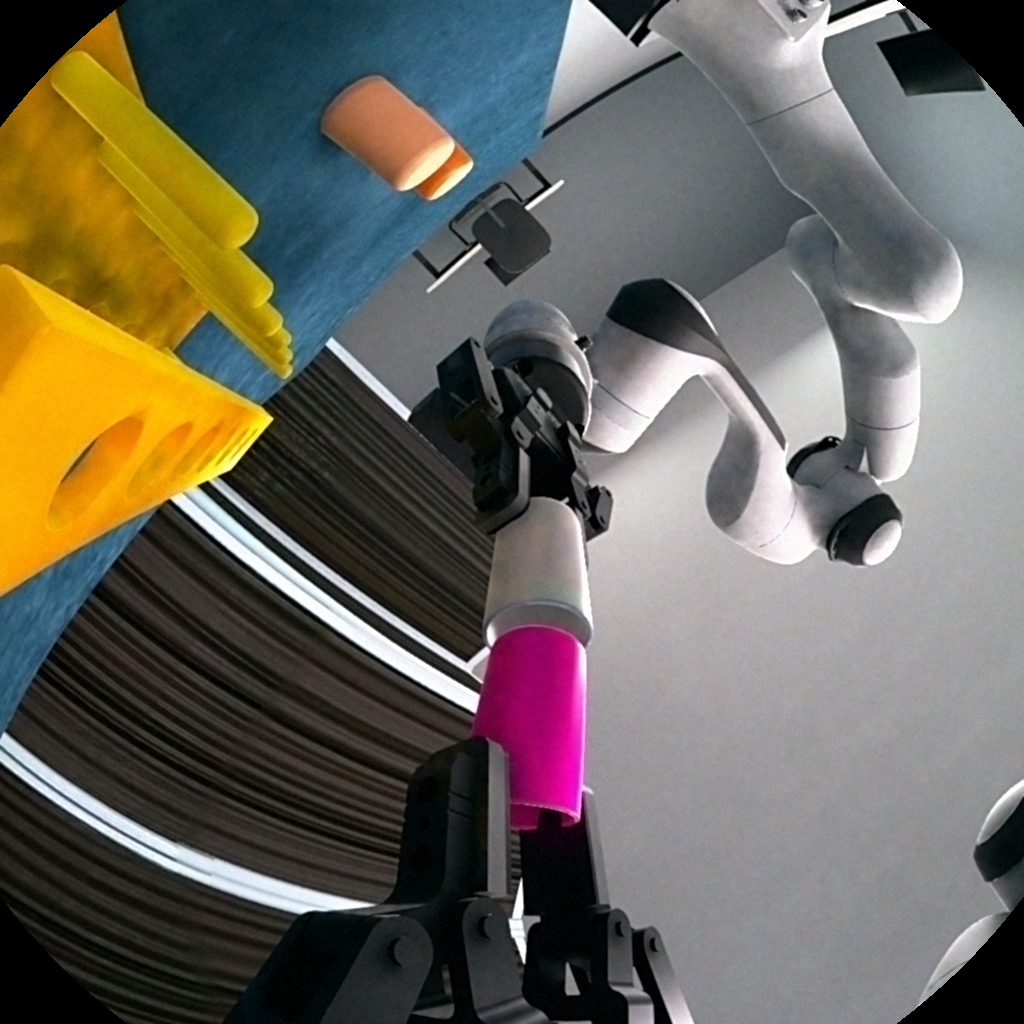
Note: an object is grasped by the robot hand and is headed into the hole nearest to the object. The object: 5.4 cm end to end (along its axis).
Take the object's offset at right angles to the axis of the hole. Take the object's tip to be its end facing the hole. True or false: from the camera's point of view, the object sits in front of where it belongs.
True
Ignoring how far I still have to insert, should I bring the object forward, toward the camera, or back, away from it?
I should bring it back.
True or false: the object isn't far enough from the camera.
True
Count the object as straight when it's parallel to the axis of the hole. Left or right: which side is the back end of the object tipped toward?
Left
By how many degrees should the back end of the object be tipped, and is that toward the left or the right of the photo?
4°, toward the right.
